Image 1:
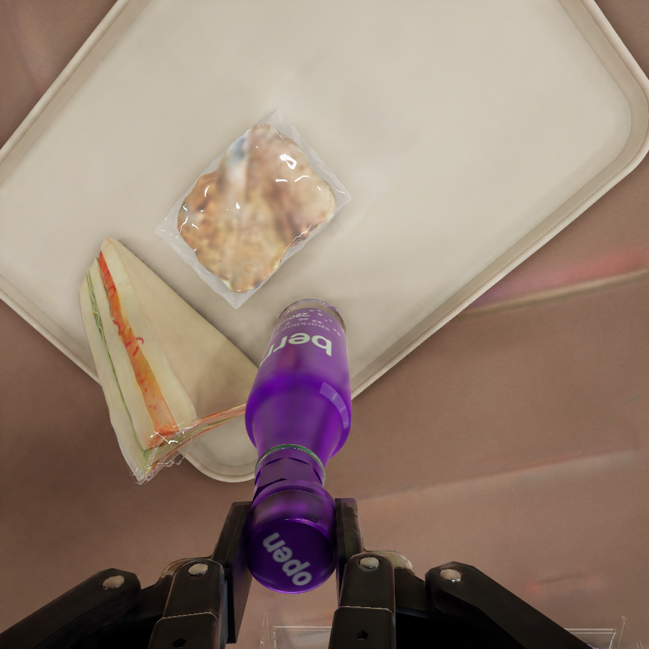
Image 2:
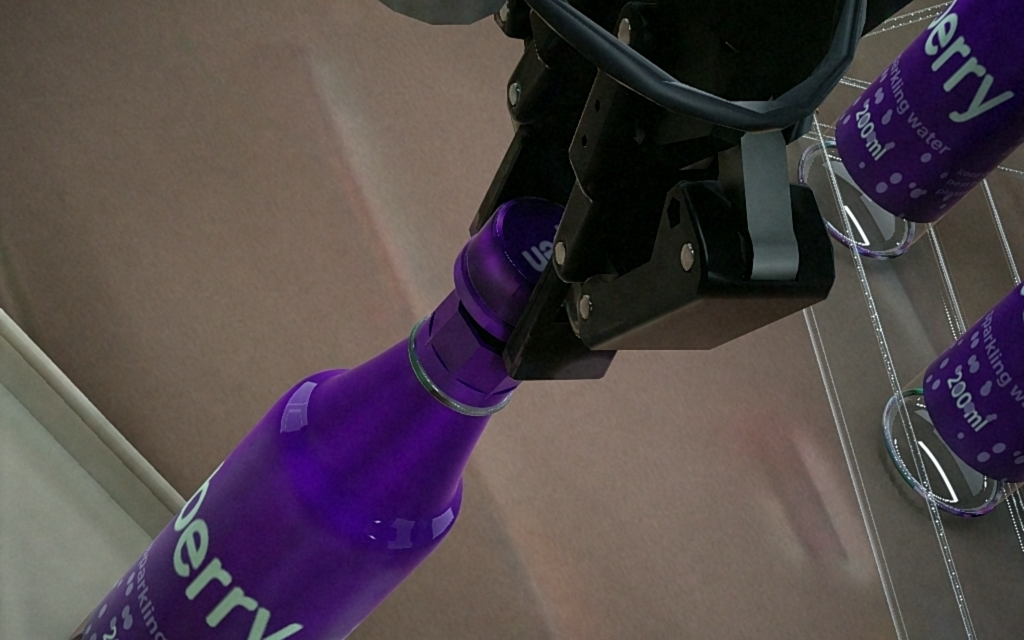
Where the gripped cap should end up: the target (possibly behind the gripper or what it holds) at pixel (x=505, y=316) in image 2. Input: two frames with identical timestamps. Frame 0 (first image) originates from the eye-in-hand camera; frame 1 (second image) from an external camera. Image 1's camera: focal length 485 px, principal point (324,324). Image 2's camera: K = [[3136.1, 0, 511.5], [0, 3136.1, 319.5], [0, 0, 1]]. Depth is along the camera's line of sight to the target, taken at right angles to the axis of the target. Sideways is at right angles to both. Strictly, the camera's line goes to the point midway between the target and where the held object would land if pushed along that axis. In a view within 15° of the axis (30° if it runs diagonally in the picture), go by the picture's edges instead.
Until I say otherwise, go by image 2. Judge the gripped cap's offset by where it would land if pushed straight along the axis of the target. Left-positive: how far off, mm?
2 mm

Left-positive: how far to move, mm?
-2 mm

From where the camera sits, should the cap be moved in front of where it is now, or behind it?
in front

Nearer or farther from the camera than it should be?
farther

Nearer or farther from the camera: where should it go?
nearer

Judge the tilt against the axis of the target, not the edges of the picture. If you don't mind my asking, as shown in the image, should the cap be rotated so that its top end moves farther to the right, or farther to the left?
Its top end should move 3° farther to the right.

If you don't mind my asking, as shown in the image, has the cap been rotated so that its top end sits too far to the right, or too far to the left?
Its top end sits 3° too far to the left.
